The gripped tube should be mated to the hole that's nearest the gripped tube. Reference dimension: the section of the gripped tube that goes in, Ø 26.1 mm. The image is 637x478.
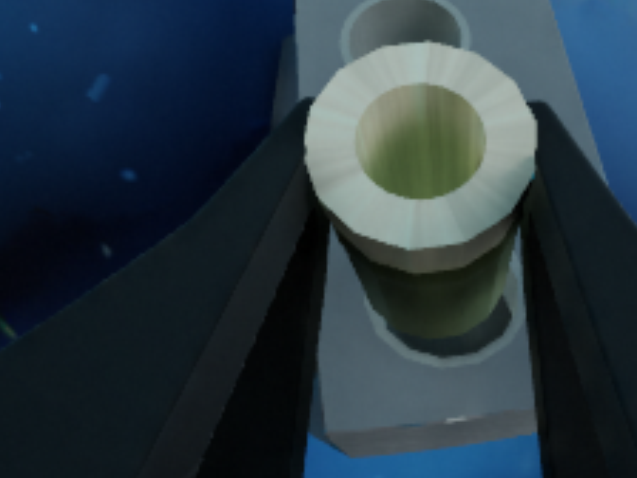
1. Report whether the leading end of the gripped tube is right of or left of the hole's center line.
left
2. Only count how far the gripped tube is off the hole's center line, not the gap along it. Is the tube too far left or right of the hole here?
left
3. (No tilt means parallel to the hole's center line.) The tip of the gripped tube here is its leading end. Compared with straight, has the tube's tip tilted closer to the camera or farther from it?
Farther from the camera.
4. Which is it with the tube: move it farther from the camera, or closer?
Move it farther from the camera, 7 mm.
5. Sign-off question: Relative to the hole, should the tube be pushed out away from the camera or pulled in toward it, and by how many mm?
Out away from the camera, 7 mm
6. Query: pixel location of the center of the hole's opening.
[446, 292]
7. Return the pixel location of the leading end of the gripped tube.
[433, 273]
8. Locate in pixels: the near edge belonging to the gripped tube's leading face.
[439, 339]
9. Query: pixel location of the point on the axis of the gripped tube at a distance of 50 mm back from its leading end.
[423, 181]
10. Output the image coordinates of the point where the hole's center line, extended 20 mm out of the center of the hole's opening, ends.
[444, 263]
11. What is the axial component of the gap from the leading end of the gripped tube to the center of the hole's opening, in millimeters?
34 mm
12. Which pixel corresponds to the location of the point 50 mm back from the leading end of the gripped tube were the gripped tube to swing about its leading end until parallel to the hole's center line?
[421, 151]
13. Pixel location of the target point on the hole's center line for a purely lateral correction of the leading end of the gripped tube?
[443, 238]
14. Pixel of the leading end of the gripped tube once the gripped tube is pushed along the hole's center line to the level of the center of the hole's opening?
[438, 322]
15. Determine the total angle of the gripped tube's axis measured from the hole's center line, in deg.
5.2 degrees
